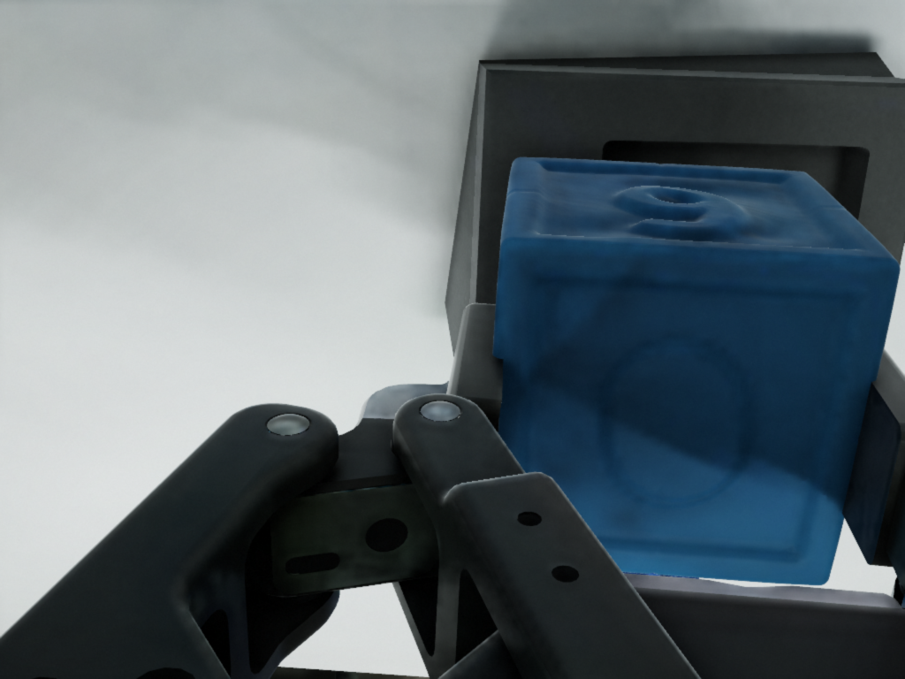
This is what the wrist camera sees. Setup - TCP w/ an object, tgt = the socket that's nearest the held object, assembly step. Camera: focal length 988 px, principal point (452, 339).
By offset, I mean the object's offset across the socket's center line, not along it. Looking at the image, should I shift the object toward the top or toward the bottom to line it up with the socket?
Shift it toward the bottom of the image.
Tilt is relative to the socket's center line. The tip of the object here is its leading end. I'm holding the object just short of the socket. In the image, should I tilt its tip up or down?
Down
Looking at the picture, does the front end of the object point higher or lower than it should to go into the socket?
higher
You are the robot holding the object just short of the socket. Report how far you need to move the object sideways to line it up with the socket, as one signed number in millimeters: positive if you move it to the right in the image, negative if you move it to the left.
+22 mm
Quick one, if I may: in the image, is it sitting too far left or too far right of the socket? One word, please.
left
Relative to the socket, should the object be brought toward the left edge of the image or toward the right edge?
It should be brought toward the right edge.
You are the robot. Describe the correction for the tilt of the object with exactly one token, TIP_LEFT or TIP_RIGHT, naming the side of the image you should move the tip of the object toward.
TIP_LEFT
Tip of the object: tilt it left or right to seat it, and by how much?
Left by 7°
